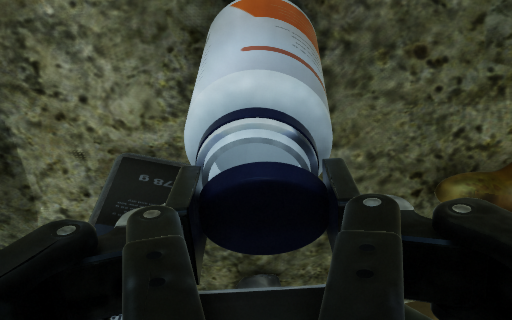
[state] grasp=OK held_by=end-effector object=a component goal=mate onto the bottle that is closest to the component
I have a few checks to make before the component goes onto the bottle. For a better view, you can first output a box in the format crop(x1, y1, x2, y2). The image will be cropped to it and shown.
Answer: crop(150, 30, 410, 290)
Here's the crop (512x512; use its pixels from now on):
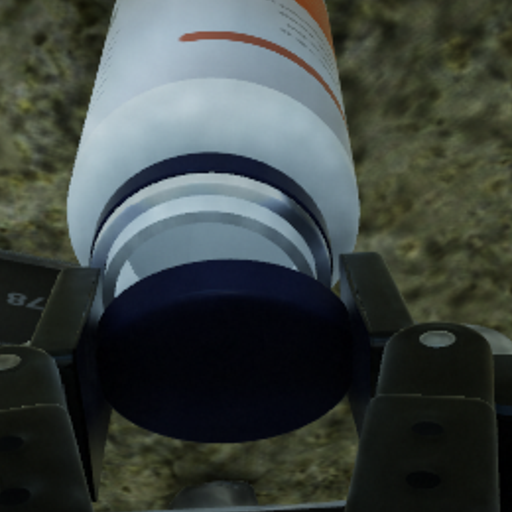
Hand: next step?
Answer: Tilt the component's tail end 3° to the left and 14° nearer to the camera, pivoting on its leading end. Shift the component 2.4 mm to the left and 2.8 mm nearer to the camera. Then push it straight on.
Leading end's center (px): (224, 341)
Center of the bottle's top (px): (209, 301)
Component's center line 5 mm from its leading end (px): (225, 369)
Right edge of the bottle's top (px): (319, 304)
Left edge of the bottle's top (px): (100, 298)
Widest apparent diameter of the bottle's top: 218 px
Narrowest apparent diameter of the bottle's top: 171 px
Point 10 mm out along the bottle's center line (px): (208, 344)
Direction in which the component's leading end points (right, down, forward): [-0.02, -0.76, 0.65]
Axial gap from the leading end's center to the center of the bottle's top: 6.1 mm
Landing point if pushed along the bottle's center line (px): (225, 316)
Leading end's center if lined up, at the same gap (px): (208, 326)
